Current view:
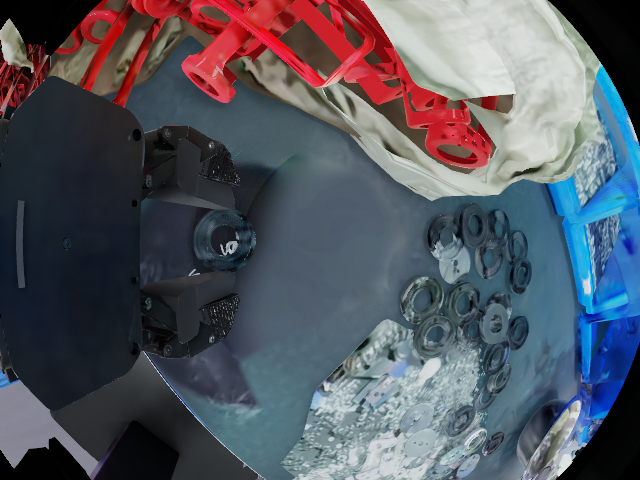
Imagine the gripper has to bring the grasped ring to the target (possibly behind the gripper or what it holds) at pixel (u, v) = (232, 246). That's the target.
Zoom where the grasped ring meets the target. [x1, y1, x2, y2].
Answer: [170, 190, 270, 290]
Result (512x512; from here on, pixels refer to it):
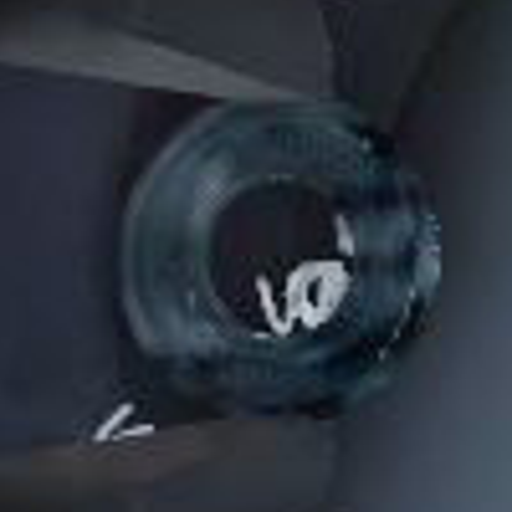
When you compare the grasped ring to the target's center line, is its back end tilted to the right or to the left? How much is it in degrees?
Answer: Can't tell exactly from this view: probably between 18 degrees left and 13 degrees right. I'd look again from closer, or from another side.
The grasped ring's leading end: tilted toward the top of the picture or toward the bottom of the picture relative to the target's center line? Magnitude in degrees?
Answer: Hard to tell from this view: probably between 8 degrees up and 22 degrees down. A closer look or another angle would help.
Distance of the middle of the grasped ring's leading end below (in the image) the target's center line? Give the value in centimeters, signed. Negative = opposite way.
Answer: -0.48
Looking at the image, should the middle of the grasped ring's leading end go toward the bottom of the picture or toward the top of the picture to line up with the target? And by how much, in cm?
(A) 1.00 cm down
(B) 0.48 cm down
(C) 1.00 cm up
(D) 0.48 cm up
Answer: B
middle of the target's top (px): [318, 291]
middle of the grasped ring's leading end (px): [281, 258]
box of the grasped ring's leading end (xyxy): [132, 97, 439, 418]
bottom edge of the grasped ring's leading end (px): [283, 420]
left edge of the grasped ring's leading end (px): [131, 257]
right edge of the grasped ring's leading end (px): [440, 258]
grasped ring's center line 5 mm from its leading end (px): [274, 257]
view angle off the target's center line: 7 degrees
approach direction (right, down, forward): [-0.21, 0.02, 0.98]
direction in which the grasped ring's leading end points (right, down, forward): [-0.13, 0.02, 0.99]
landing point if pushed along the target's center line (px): [285, 258]
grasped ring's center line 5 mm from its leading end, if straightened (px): [276, 257]
